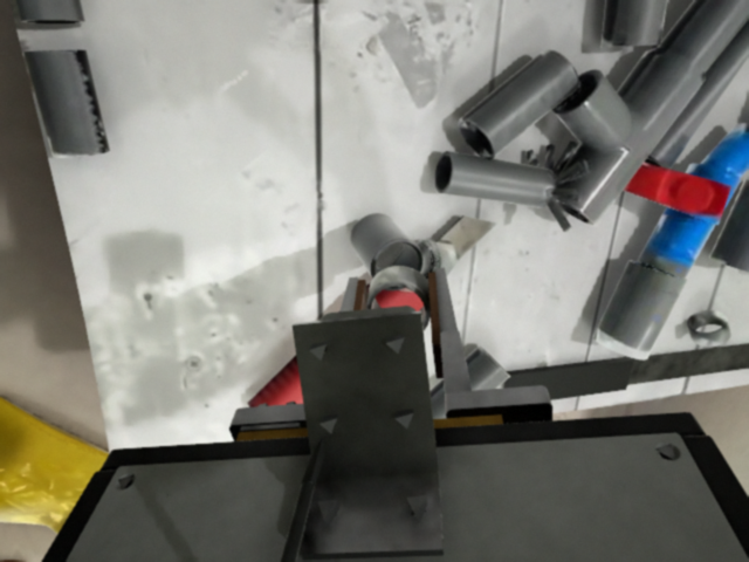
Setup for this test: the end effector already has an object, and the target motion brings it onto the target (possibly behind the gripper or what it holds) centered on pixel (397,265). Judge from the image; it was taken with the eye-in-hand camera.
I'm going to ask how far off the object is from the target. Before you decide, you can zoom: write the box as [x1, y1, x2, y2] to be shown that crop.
[310, 200, 450, 340]
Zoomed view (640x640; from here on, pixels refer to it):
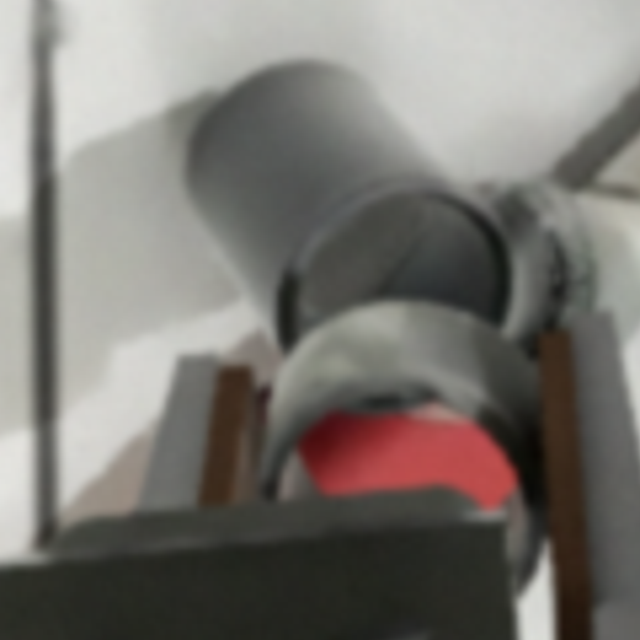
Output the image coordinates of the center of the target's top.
(397, 299)
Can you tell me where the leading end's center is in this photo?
(411, 426)
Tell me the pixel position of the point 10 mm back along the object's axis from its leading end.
(406, 470)
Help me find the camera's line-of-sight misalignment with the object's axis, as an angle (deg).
23°
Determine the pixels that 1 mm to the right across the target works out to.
9.6
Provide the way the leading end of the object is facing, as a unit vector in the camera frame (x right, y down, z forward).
[0.09, -0.37, 0.93]
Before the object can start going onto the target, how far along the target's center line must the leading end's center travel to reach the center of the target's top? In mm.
17.7 mm
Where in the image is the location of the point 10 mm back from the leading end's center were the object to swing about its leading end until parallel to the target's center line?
(446, 471)
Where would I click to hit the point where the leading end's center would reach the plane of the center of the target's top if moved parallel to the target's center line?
(356, 356)
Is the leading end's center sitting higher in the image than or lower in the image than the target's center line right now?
Lower
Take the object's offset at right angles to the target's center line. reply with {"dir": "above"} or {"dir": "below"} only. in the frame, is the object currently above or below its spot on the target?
{"dir": "below"}
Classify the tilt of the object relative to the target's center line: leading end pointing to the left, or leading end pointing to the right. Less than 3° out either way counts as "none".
Right
